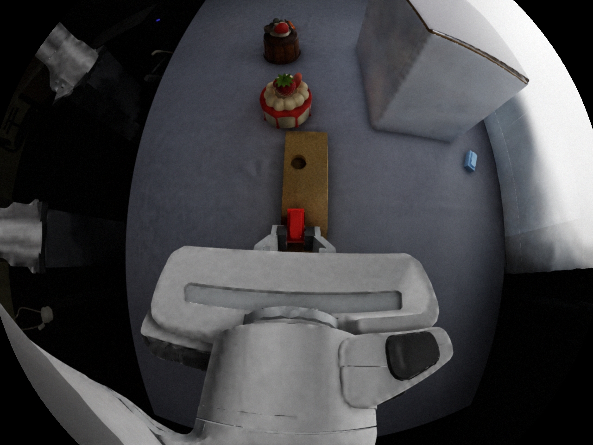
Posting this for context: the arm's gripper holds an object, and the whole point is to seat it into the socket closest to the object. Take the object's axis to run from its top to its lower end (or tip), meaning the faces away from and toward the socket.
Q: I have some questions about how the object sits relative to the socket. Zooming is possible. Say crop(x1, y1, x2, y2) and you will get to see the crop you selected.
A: crop(240, 170, 340, 270)
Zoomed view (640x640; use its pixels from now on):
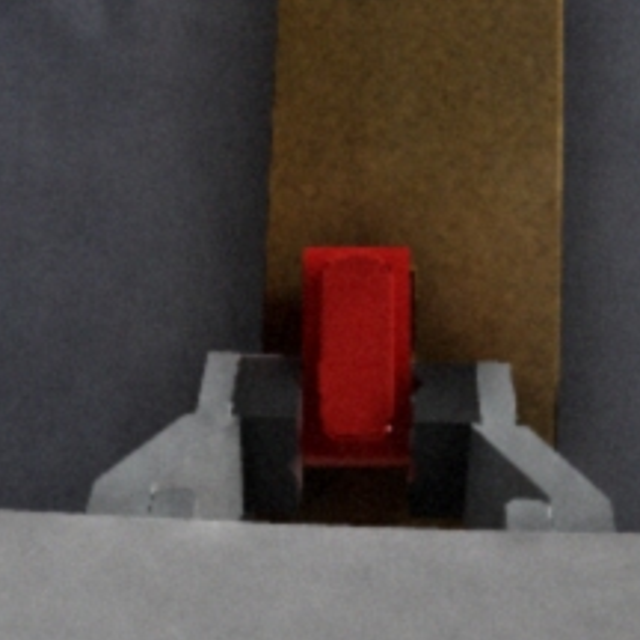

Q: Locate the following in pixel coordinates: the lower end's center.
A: (357, 363)

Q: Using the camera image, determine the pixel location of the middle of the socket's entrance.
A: (358, 364)

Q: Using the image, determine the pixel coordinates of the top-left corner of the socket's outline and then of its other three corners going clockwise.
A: (307, 259), (417, 262), (410, 470), (299, 466)

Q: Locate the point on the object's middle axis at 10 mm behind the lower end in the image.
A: (356, 350)

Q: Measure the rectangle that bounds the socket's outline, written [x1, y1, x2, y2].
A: [299, 259, 417, 470]

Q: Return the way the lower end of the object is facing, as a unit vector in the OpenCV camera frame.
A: [0.01, 0.20, 0.98]

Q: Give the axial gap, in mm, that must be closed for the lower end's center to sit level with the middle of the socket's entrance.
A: Unclear when looking along the axis: probably 0 to 11 mm. A look from the side would help.

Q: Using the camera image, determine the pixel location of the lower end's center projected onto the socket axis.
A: (358, 360)

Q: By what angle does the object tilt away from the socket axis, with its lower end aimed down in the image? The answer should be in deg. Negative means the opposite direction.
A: 6

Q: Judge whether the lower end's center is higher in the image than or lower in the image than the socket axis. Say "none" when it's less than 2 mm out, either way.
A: none

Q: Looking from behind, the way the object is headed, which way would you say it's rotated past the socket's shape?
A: Counterclockwise.

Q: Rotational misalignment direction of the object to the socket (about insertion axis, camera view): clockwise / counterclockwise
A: counterclockwise
